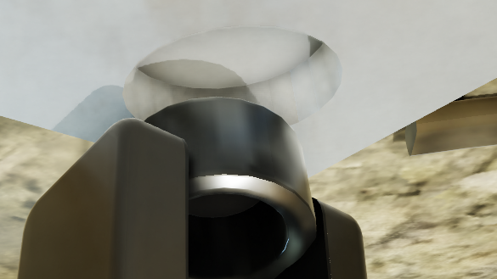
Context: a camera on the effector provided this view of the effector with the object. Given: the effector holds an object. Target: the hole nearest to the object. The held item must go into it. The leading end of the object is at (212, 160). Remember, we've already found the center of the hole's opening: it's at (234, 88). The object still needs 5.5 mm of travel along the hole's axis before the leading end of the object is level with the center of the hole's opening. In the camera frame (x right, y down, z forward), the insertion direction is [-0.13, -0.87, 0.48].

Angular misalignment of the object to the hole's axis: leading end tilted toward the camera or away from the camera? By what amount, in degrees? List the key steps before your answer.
If it were straight, the object would be seen about 64° from end-on
It's seen about 46° from end-on
Its back end leans 64 - 46 = 18° toward the camera, so its leading end points away from the camera
Final answer: 18 deg away

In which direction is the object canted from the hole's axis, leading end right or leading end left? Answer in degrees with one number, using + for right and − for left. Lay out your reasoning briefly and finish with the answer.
Leading end at (212, 160)
10 mm back along its center line: (220, 230)
If it were straight, that would be at (223, 245)
The difference has a component of 1.0 px left
At about 9.62 px/mm, that's 1.0 / 9.62 = 0.1 mm
Its back end leans asin(0.1 / 10) = 1° that way, so its leading end points right
Final answer: 1

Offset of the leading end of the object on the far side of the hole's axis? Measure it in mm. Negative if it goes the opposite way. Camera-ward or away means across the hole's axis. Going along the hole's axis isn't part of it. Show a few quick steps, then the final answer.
Leading end at (212, 160), hole at (234, 88)
Gap along the axis ≈ 5.5 mm
Pushed straight in, it lands at (207, 117)
Its miss has a component of 25.7 px away from the camera
Scale that way ≈ 4.43 px/mm
Offset = 25.7 / 4.43 = 5.8 mm
Final answer: 5.8
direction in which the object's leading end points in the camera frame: [-0.10, -0.68, 0.73]
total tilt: 18 deg
